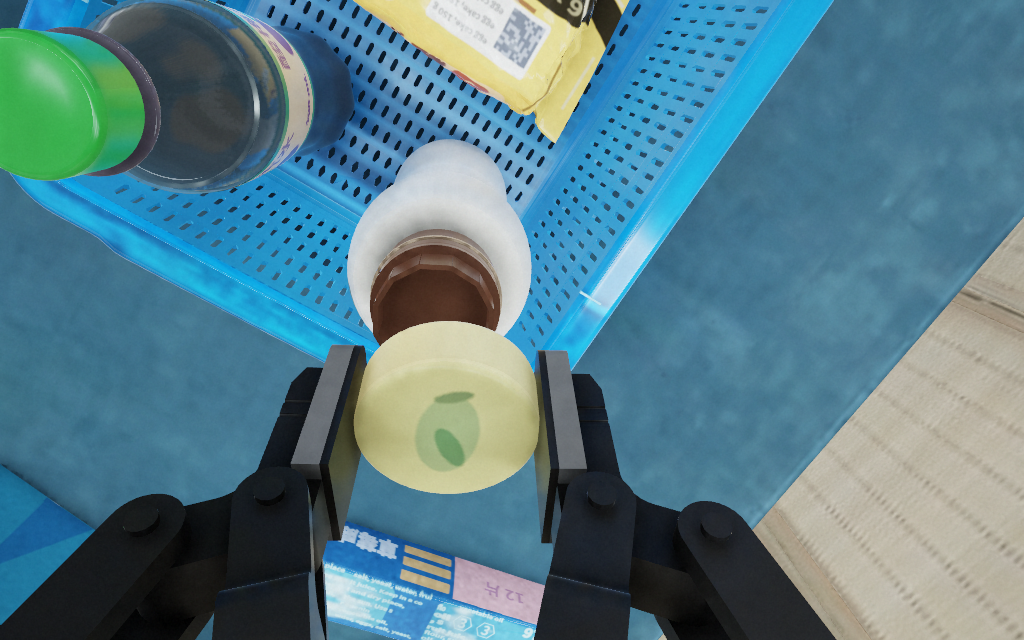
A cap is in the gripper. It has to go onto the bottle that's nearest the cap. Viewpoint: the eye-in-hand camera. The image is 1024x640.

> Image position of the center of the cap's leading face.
(450, 387)

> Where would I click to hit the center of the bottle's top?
(433, 322)

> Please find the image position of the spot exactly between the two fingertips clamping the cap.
(450, 393)

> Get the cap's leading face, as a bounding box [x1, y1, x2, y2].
[363, 318, 535, 447]

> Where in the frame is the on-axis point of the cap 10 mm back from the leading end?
(448, 418)

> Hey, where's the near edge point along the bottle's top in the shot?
(438, 263)

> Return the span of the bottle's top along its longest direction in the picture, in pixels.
123

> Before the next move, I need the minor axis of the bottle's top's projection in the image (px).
113

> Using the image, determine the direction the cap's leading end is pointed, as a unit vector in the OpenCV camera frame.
[-0.04, -0.58, 0.81]

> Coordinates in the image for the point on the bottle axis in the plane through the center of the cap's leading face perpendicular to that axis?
(426, 373)

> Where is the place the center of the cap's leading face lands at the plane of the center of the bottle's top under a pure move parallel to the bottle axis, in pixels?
(452, 335)

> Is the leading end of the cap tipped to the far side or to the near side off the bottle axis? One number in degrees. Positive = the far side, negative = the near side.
-16

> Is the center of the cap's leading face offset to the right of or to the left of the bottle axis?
right

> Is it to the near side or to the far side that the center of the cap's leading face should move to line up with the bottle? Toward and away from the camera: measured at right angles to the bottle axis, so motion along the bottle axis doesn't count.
near side

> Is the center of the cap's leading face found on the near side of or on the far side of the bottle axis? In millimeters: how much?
3.1 mm to the far side
